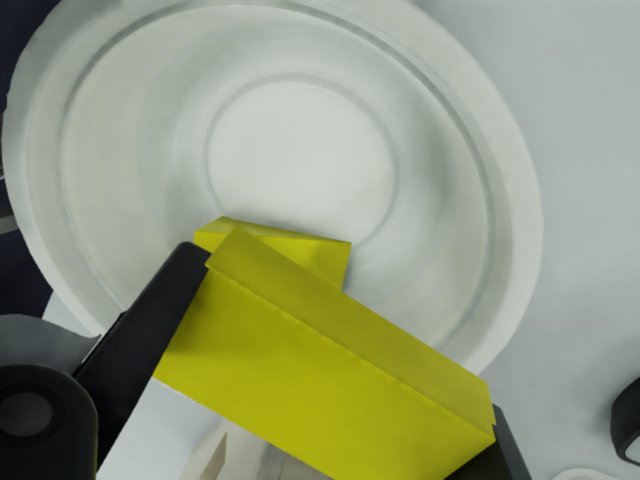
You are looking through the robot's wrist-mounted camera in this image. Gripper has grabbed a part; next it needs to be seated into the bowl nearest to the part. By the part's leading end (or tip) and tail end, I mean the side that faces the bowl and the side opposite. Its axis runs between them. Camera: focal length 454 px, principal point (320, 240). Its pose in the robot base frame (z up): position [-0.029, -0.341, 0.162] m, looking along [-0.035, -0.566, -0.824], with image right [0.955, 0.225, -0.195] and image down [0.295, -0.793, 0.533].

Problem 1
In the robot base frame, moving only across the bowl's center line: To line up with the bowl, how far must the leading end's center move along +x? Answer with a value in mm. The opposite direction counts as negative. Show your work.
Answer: Move right ≈ -25.0 mm, along [0.99, -0.11, 0.00]
Move farther from the camera ≈ 14.5 mm, along [-0.11, -0.99, 0.00]
x: -25.0 × 0.99 + 14.5 × -0.11 = -26.3 mm
So: -26.3

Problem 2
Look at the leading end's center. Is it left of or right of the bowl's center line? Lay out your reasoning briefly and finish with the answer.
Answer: Leading end at (326, 351), bowl at (252, 260)
Gap along the axis ≈ 35.3 mm
Pushed straight in, it lands at (350, 256)
Its miss has a component of 88.9 px right
Scale that way ≈ 3.55 px/mm
Offset = 88.9 / 3.55 = 25.0 mm
So: right

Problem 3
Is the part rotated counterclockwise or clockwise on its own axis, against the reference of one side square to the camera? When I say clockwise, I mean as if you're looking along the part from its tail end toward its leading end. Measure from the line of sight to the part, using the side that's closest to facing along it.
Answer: clockwise

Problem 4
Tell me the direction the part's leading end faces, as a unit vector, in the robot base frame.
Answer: [-0.01, -0.09, -1.00]

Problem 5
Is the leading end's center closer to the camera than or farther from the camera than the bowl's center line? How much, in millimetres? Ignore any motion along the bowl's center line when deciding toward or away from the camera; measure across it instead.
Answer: 14.5 mm closer

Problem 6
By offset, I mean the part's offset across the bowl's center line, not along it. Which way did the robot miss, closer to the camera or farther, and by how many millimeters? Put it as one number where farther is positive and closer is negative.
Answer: -14.5 mm

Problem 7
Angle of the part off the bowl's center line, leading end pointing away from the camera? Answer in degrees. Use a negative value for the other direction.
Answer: 5

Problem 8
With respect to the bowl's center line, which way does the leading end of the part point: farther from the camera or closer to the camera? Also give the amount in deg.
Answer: 5 deg farther

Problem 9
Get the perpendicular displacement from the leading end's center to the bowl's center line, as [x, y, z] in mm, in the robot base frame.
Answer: [-26.4, -11.8, 0.0]
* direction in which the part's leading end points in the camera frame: [0.17, -0.46, 0.87]
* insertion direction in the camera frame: [0.19, -0.53, 0.82]
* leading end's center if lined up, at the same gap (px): (202, 350)
